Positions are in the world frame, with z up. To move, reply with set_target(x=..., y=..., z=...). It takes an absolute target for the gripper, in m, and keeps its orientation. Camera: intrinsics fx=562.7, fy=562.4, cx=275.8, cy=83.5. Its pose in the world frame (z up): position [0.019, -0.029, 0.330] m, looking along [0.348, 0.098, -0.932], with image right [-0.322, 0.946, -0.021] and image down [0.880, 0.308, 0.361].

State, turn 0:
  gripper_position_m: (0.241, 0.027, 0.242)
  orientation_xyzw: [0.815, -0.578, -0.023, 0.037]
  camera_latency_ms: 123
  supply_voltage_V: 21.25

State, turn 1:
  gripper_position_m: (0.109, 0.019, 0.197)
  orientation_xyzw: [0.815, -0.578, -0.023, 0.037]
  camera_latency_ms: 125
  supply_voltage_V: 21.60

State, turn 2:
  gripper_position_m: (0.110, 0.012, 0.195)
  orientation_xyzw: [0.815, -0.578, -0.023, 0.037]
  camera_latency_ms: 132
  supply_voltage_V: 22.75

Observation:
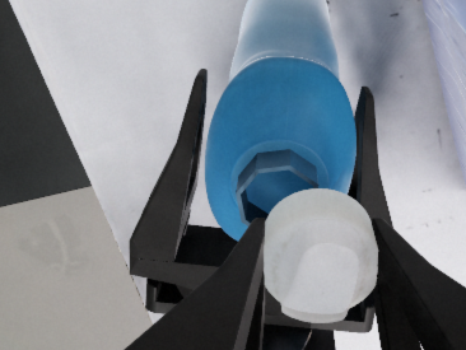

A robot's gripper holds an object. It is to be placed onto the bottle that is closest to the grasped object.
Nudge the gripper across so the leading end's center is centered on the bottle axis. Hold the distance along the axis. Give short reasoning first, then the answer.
Now at (0.110, 0.012, 0.195)
Move by (-0.001, -0.012, 0.000)
x: 0.110 - 0.001 = 0.109
y: 0.012 - 0.012 = 0.000
z: 0.195 + 0.000 = 0.195
Answer: set_target(x=0.109, y=0.000, z=0.195)

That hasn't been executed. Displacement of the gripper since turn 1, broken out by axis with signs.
(0.001, -0.007, -0.002)

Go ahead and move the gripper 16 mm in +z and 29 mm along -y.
set_target(x=0.110, y=-0.017, z=0.211)
